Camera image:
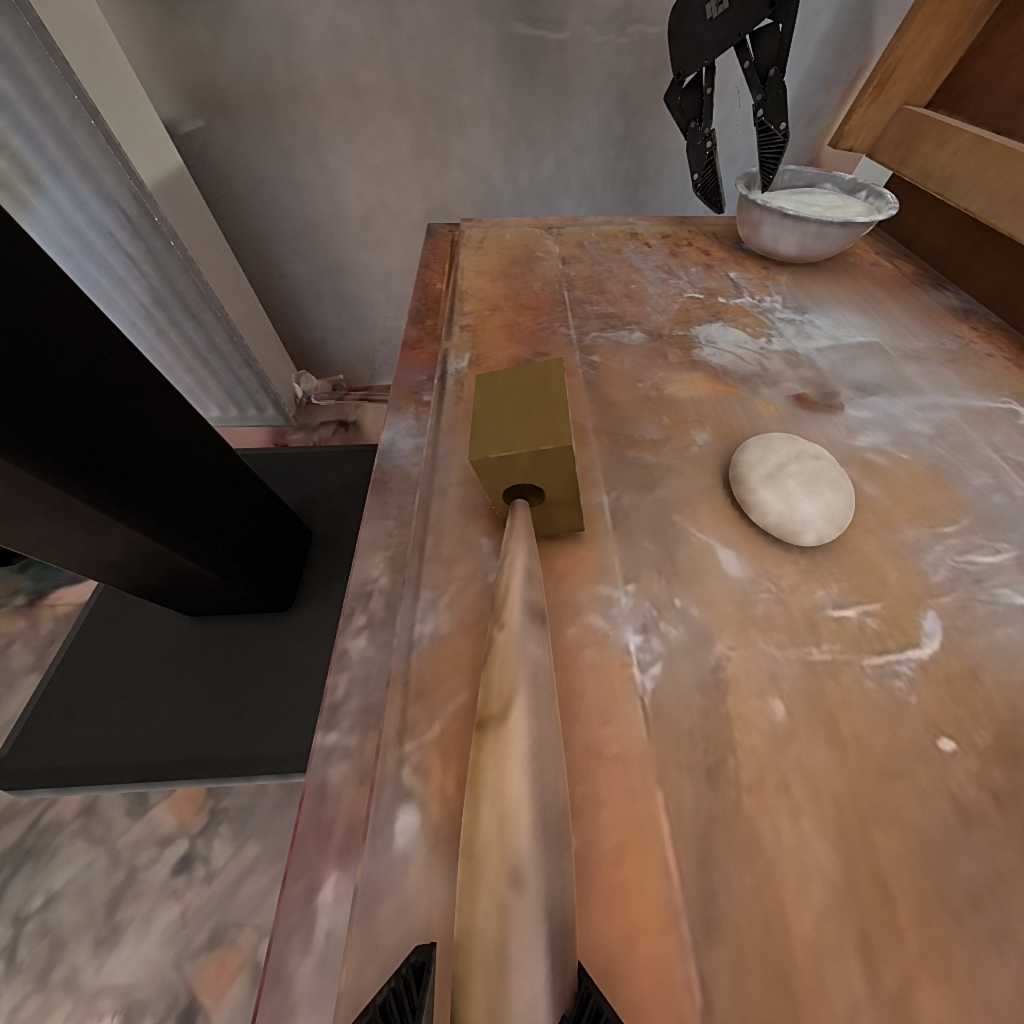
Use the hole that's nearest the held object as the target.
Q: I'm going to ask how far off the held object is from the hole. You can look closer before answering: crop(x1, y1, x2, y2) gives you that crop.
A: crop(420, 420, 650, 650)
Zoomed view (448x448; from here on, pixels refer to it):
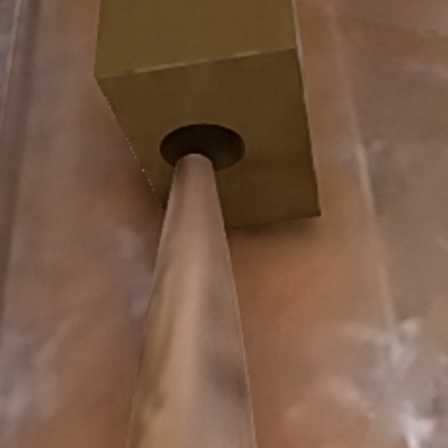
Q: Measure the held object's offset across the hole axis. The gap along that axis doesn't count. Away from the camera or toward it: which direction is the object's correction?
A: Toward the camera.
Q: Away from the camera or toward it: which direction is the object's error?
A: Away from the camera.
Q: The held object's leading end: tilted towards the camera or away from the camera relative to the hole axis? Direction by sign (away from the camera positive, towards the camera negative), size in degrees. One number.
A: 0
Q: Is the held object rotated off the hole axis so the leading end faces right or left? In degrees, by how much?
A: Right, 1°
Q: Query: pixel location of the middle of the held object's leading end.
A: (194, 158)
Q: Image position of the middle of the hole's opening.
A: (202, 149)
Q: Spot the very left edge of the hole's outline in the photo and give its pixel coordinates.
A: (159, 149)
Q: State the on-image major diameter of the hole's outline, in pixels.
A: 86 px
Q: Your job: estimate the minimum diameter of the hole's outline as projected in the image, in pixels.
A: 49 px
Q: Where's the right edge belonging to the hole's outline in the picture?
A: (245, 149)
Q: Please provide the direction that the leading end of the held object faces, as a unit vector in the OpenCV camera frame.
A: [0.02, -0.84, 0.54]
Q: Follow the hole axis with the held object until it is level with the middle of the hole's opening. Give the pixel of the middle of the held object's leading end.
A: (194, 154)
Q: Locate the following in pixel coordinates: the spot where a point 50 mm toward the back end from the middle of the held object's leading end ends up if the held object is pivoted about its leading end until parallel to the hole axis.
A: (195, 361)
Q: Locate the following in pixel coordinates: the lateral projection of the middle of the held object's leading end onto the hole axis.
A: (202, 153)
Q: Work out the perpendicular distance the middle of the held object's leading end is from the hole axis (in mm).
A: 2.9 mm
